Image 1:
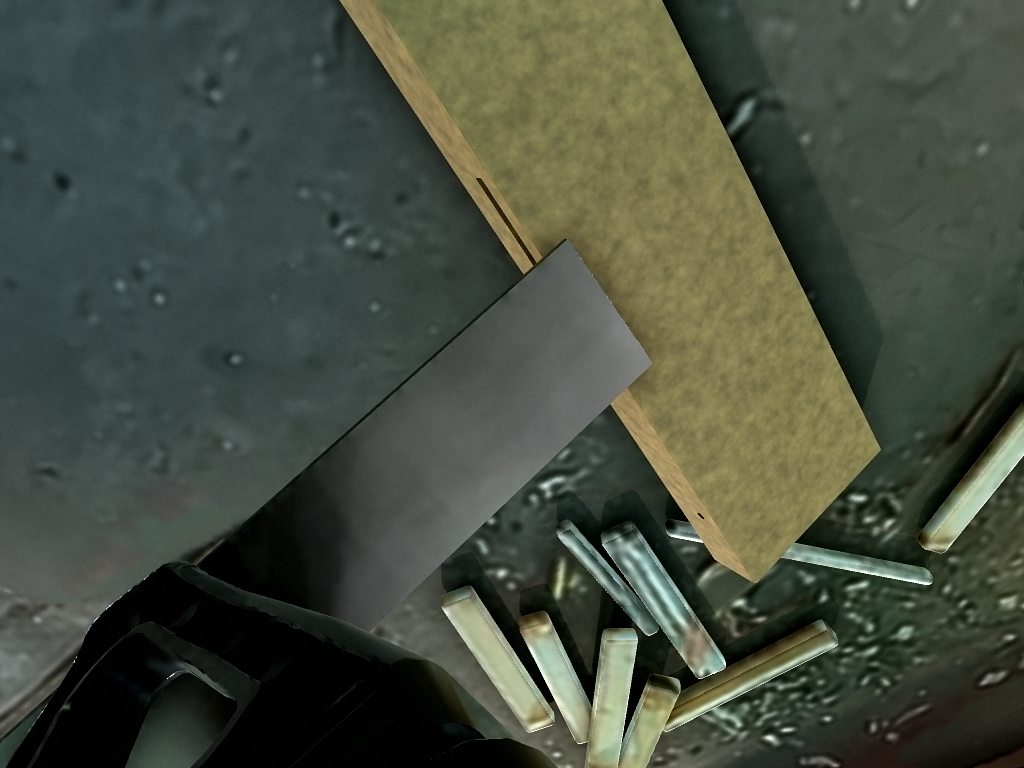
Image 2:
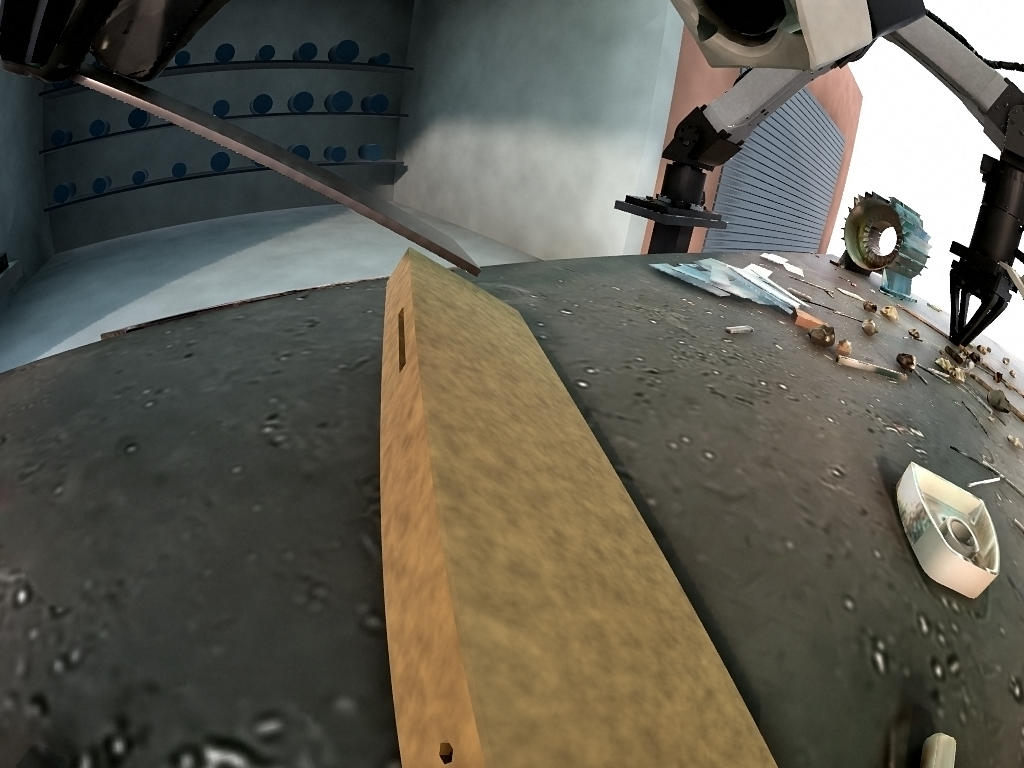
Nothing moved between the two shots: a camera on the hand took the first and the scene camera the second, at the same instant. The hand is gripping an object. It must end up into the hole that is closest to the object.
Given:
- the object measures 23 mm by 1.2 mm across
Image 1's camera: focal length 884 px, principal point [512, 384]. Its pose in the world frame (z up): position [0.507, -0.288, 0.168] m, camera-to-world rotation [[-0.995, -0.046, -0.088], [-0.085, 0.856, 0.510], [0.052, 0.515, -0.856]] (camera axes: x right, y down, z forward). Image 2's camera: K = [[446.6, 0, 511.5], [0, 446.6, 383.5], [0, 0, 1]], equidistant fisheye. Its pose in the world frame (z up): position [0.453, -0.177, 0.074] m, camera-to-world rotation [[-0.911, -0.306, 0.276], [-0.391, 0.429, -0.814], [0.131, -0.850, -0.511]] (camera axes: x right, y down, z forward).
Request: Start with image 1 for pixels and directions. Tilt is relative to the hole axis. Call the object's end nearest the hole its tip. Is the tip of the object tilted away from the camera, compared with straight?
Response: No
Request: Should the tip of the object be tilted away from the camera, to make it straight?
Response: Yes
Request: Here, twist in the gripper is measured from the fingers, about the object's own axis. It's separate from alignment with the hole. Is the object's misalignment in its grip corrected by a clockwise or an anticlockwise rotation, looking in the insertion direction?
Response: Clockwise
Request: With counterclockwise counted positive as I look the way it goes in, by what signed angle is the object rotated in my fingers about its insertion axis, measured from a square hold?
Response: 5°
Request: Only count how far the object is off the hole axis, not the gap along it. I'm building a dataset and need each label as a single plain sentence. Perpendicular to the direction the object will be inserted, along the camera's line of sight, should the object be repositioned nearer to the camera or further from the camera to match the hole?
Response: It should be repositioned further from the camera.
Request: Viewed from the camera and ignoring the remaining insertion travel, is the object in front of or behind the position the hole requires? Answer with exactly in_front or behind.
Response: in_front
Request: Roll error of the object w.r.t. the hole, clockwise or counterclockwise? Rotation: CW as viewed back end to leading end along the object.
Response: counterclockwise
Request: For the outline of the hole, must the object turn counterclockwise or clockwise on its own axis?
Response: clockwise
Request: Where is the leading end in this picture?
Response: [610, 302]
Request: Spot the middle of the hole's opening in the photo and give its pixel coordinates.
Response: [519, 241]
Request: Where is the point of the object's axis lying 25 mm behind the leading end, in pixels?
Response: [480, 422]
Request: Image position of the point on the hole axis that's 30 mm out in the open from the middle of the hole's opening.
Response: [374, 368]
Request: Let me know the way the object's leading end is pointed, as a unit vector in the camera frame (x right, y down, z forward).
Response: [0.73, -0.66, 0.18]
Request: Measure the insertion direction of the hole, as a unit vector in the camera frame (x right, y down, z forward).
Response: [0.72, -0.66, 0.21]
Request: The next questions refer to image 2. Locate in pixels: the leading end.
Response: [463, 255]
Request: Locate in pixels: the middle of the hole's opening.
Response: [401, 335]
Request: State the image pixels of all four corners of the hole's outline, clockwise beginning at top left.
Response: [403, 306], [405, 363], [399, 373], [398, 314]
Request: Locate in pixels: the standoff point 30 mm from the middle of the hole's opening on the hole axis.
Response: [252, 259]
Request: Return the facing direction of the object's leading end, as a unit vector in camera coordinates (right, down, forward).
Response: [0.79, 0.38, 0.48]
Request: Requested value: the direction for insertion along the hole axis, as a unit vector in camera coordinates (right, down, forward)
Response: [0.78, 0.40, 0.48]
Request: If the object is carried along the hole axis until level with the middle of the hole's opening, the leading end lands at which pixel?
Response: [468, 257]
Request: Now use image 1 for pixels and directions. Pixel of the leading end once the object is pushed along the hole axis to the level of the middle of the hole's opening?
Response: [614, 299]
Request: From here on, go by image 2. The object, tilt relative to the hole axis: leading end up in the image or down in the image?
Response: up
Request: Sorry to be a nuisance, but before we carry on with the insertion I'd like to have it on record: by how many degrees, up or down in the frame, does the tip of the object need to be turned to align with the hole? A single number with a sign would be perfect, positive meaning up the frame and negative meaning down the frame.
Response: -2°
